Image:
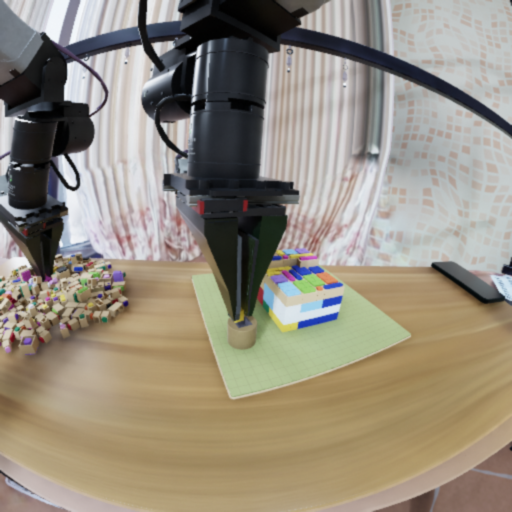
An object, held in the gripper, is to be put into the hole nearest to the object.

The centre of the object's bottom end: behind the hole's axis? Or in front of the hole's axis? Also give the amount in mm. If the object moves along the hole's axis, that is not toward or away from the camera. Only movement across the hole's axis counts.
in front, 4.5 mm
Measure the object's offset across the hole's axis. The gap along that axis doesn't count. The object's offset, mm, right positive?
-4.5 mm
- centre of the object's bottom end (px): (237, 319)
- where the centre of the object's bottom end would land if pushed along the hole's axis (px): (236, 325)
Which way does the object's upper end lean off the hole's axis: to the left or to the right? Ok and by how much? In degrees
Unclear from this view: probably between 23 degrees left and 9 degrees right. I'd look again from closer, or from another side.
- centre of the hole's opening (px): (242, 322)
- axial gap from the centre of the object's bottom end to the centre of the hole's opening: 6.1 mm
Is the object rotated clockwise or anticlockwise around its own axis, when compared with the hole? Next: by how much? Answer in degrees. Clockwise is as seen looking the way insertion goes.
Can't tell exactly from this view: somewhere between 28 degrees clockwise and 14 degrees anticlockwise. A closer look or another angle would help.
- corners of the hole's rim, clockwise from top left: (234, 320), (245, 317), (250, 323), (239, 326)
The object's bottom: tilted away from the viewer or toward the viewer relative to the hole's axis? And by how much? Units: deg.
Can't tell exactly from this view: probably between 23 degrees toward and 8 degrees away. I'd look again from closer, or from another side.
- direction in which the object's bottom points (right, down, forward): [-0.06, 0.93, 0.35]
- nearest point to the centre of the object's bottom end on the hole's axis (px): (242, 316)
